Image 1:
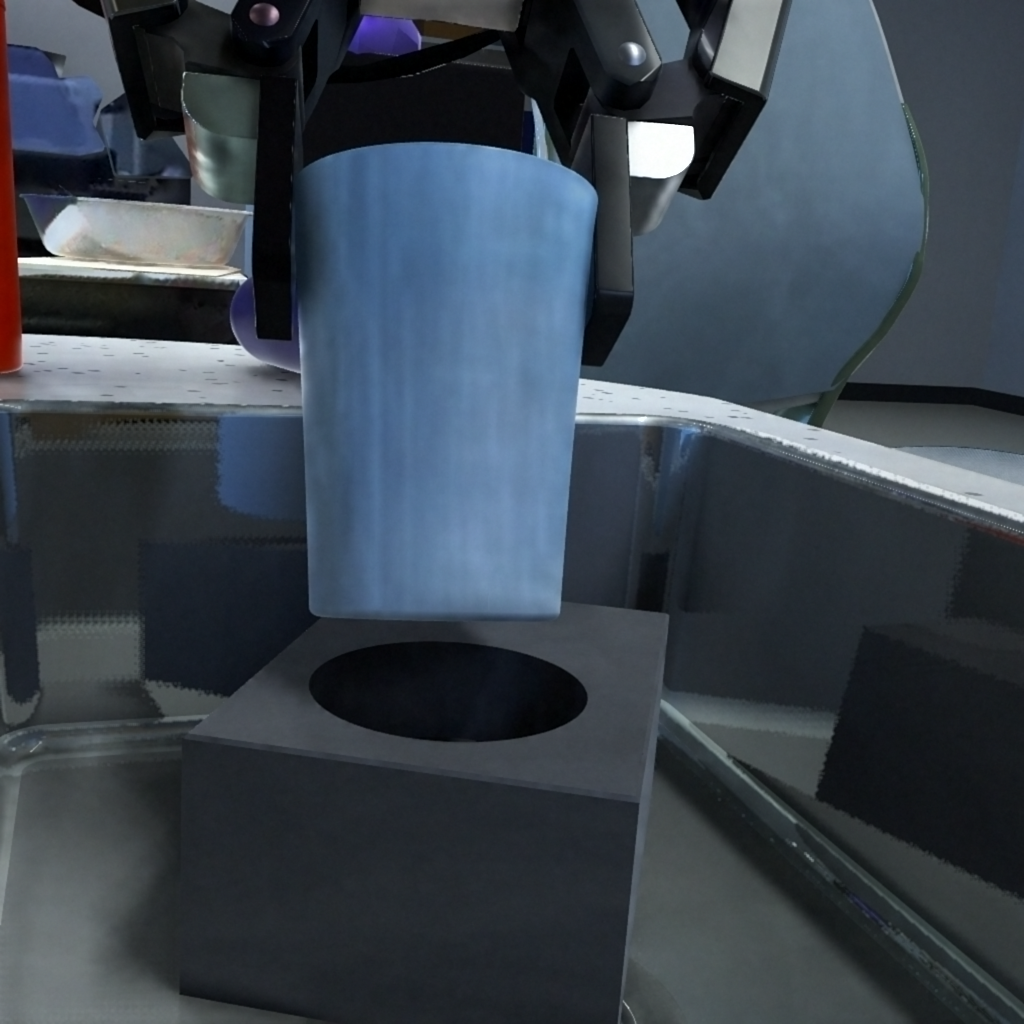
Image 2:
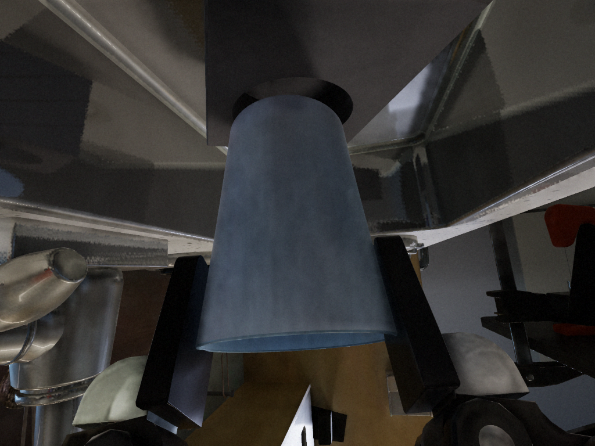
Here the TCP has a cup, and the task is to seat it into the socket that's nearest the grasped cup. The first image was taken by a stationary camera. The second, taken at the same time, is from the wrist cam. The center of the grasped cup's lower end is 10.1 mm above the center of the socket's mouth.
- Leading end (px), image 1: (435, 618)
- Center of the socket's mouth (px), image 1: (449, 686)
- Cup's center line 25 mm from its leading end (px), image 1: (439, 458)
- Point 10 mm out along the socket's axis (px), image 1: (452, 624)
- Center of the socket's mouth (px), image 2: (292, 115)
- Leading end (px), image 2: (287, 138)
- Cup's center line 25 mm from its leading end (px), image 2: (290, 200)
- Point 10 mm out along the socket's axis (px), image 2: (294, 141)
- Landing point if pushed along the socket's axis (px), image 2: (285, 111)
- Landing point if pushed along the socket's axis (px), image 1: (431, 679)
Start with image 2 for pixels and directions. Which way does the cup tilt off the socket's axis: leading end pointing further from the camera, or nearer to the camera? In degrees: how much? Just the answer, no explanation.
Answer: 16° further
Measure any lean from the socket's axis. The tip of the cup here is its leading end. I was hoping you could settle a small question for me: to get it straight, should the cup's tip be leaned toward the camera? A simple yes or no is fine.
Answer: Yes
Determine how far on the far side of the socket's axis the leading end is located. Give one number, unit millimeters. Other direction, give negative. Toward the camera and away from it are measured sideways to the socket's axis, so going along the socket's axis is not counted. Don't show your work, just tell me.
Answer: -2.9
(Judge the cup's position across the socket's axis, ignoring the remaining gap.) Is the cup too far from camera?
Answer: No
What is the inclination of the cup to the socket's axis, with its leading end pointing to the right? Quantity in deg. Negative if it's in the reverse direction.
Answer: 1
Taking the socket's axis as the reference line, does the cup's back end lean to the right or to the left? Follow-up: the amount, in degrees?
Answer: 1° left
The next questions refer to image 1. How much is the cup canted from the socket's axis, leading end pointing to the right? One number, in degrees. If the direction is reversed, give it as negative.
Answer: 2
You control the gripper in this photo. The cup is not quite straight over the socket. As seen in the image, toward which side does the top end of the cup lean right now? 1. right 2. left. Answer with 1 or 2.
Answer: 2
